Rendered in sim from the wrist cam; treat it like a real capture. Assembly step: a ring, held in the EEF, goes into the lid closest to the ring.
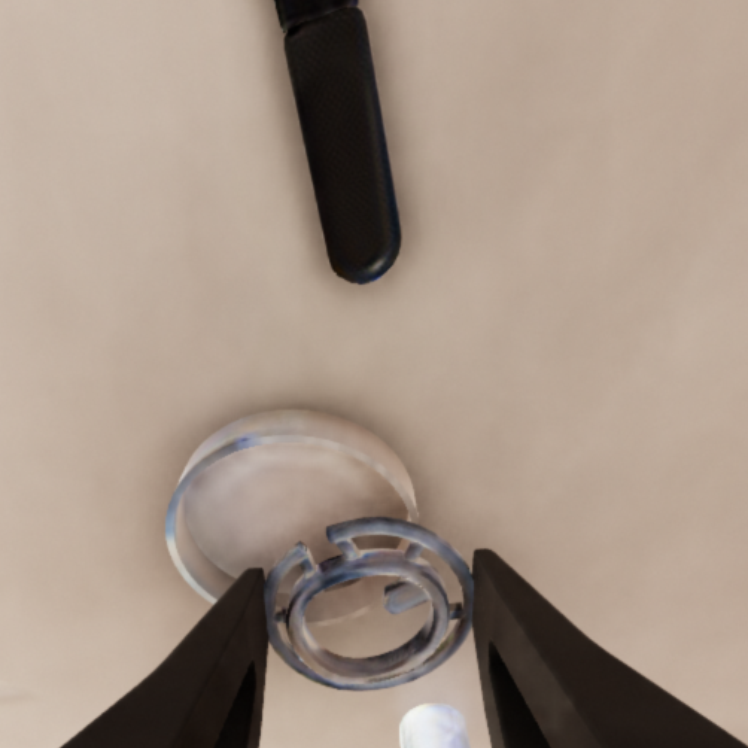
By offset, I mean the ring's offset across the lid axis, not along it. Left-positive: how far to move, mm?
13.6 mm
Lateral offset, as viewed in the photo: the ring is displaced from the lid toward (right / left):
Right
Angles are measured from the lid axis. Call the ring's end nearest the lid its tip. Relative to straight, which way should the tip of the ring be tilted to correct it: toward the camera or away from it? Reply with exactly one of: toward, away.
toward
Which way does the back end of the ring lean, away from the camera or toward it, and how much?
Toward the camera, 4 degrees.
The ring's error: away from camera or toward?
Away from the camera.
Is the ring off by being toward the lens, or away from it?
Away from the lens, 6.2 mm.
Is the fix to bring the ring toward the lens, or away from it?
Toward the lens, 6.2 mm.
